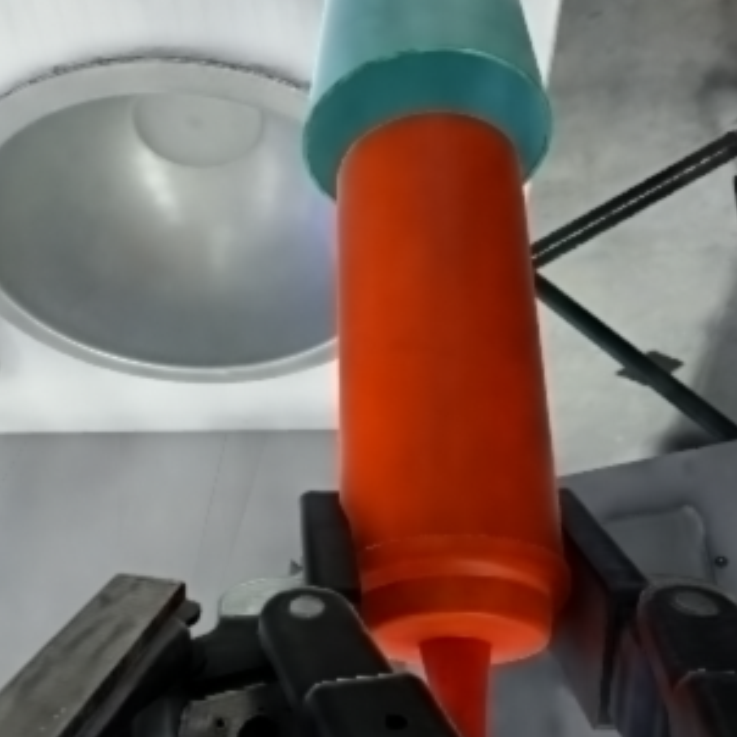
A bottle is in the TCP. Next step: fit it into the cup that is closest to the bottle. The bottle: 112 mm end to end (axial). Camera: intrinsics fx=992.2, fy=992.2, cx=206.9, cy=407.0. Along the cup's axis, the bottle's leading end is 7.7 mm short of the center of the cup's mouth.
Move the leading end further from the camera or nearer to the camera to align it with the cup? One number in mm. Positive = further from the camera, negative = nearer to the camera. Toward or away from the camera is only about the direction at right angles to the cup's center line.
-0.1
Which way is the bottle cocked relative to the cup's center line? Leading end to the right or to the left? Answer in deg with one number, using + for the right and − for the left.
-1
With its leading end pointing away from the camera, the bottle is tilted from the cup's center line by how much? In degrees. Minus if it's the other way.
0
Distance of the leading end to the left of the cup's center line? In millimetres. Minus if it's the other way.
-0.2
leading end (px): (426, 175)
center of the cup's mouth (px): (424, 146)
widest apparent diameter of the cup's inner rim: 240 px
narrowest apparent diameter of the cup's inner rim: 169 px
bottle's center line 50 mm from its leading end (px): (439, 396)
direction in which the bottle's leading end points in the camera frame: [0.06, -0.87, 0.49]
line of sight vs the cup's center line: 45 degrees
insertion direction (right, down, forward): [0.08, -0.86, 0.50]
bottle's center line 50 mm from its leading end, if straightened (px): (436, 394)
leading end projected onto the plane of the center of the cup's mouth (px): (425, 146)
